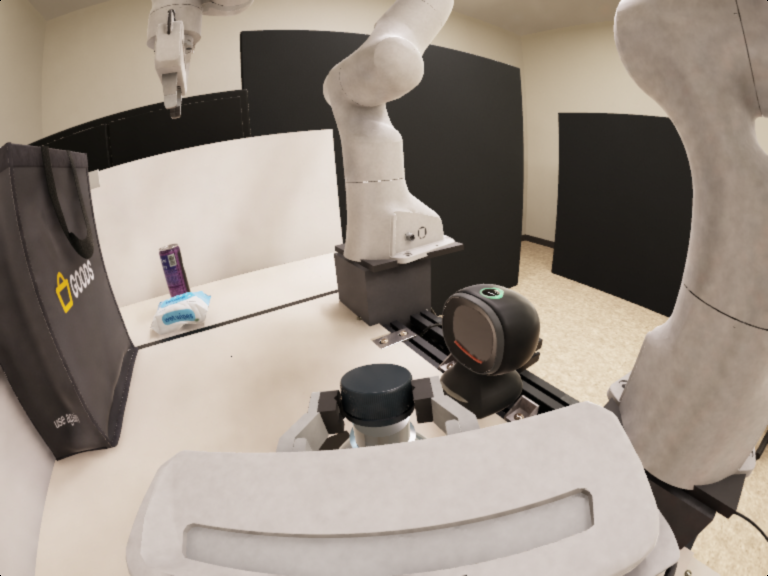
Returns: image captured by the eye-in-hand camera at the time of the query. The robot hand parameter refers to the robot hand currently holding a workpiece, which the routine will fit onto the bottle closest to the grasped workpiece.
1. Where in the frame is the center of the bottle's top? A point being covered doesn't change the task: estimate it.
(380, 415)

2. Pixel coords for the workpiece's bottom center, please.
(379, 407)

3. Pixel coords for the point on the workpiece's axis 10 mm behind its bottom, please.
(377, 391)

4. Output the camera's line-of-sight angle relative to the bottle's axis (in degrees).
45°

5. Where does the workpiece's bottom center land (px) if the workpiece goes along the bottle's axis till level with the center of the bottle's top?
(379, 415)

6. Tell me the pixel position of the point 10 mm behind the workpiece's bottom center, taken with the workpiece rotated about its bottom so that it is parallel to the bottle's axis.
(377, 394)

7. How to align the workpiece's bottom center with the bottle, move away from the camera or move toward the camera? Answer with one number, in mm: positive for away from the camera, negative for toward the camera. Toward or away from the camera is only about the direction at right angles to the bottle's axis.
0.3

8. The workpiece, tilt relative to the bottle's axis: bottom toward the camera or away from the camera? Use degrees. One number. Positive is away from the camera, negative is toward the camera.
-14

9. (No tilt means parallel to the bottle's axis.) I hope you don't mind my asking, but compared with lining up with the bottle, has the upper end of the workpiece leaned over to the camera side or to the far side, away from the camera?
Far side
